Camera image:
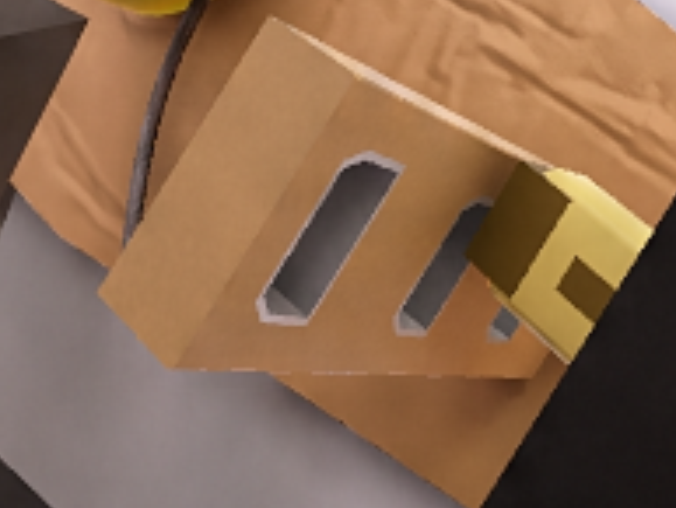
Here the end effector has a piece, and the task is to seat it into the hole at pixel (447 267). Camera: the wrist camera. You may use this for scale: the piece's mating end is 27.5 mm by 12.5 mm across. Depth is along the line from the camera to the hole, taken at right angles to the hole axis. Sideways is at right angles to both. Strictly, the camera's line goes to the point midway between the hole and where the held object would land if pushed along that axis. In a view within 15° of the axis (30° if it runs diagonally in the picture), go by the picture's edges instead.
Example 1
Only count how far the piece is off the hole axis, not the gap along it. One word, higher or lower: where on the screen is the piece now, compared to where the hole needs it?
higher
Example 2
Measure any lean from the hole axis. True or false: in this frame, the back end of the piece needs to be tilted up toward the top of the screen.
True
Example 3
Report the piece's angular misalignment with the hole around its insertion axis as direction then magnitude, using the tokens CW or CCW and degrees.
CCW 7
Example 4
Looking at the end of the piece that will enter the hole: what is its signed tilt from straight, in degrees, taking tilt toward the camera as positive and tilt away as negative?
-8°
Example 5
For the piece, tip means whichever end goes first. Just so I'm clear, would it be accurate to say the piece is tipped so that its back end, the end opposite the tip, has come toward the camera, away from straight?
Yes
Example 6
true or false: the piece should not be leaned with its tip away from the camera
true
